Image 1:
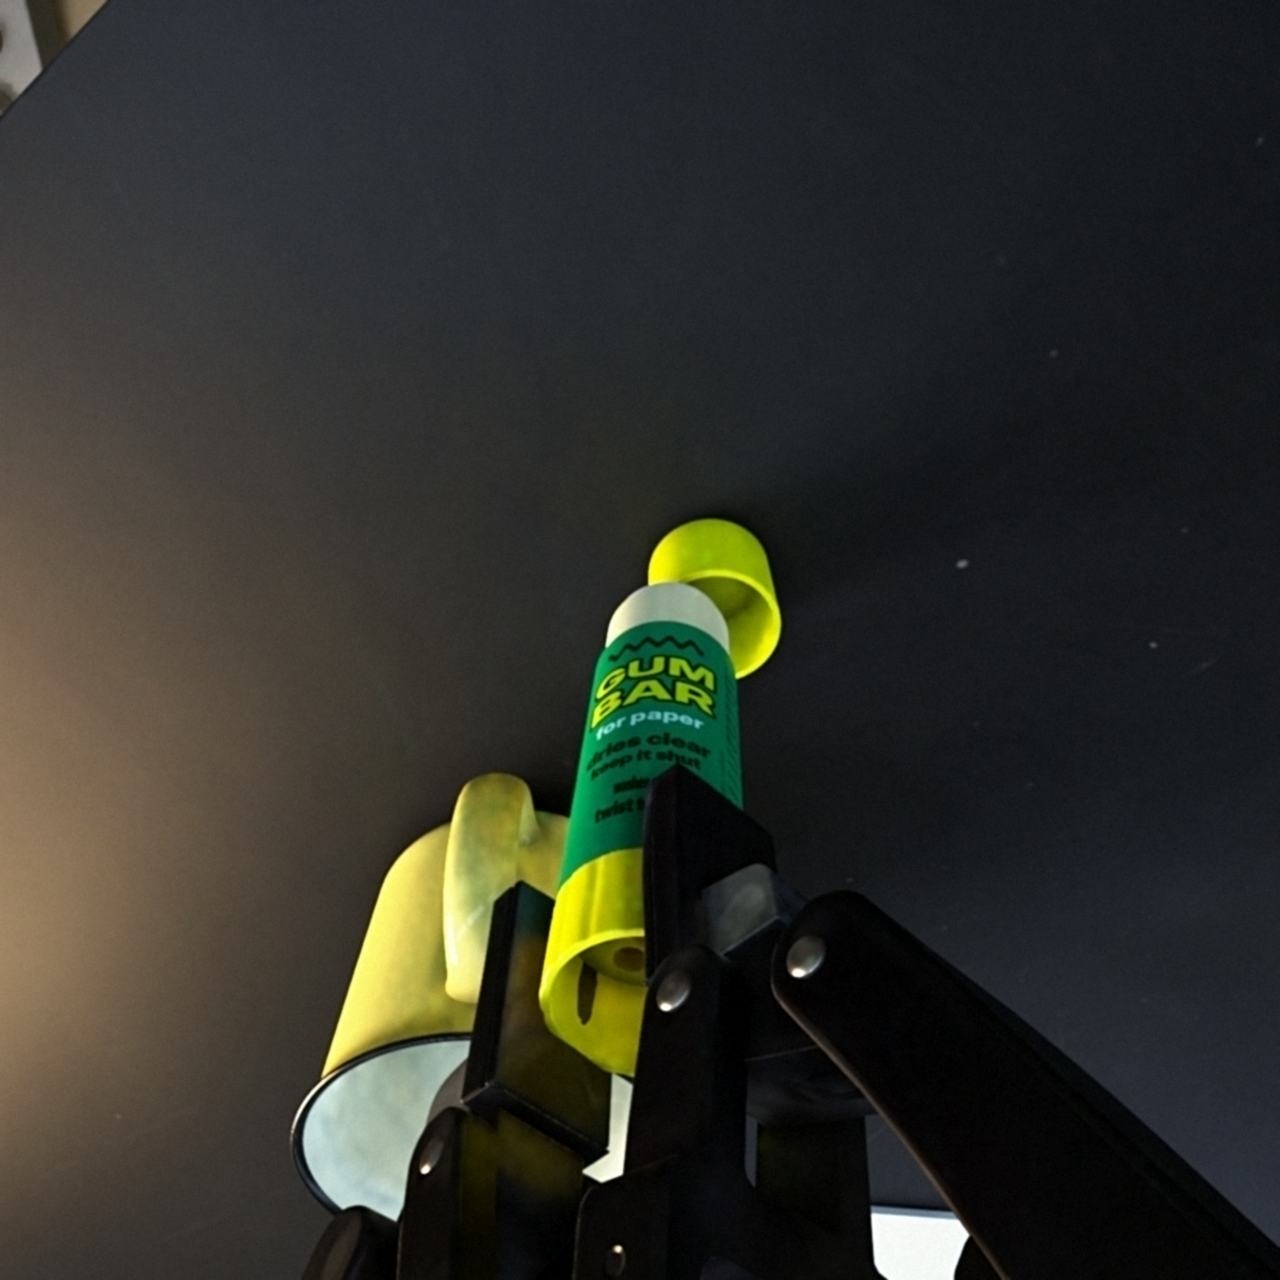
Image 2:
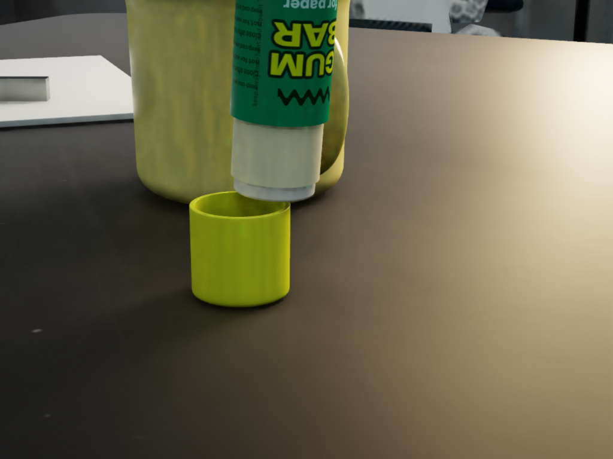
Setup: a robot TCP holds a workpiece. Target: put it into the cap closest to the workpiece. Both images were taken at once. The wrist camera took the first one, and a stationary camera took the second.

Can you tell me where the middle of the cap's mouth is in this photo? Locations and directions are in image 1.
(714, 628)
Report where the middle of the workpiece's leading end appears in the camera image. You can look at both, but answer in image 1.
(668, 629)
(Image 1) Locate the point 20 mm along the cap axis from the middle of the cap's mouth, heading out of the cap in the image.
(719, 676)
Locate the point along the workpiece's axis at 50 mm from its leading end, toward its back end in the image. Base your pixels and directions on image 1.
(660, 756)
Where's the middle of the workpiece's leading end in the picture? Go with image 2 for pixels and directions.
(274, 191)
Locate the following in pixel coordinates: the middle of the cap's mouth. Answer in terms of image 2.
(239, 204)
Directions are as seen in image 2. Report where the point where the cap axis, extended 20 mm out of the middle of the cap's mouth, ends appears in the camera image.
(239, 139)
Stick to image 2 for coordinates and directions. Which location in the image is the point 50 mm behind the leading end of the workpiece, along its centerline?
(285, 27)
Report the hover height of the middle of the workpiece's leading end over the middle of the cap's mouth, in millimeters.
3 mm
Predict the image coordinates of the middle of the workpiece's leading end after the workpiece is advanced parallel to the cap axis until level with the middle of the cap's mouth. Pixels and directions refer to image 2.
(274, 201)
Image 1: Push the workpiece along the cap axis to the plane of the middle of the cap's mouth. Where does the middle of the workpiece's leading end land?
(668, 621)
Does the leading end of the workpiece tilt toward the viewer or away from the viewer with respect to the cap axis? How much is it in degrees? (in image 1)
away, 3°
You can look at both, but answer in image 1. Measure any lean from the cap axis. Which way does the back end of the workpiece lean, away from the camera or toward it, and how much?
Toward the camera, 3 degrees.
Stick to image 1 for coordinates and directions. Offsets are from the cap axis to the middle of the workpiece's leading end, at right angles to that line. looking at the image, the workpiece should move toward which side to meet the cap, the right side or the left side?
the right side
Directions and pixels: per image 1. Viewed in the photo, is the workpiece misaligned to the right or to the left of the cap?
Left
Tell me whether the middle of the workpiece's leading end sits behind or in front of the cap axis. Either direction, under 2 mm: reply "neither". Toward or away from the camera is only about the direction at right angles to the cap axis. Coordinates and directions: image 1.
in front
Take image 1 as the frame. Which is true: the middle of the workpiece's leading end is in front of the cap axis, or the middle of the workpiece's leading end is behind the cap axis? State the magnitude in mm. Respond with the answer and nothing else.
in front, 3 mm
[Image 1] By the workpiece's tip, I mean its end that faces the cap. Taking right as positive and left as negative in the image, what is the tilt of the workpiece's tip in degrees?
3°
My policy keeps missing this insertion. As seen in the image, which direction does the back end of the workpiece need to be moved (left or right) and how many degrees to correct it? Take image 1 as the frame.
Right, 3 degrees
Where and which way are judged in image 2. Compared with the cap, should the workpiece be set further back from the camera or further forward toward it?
Further forward
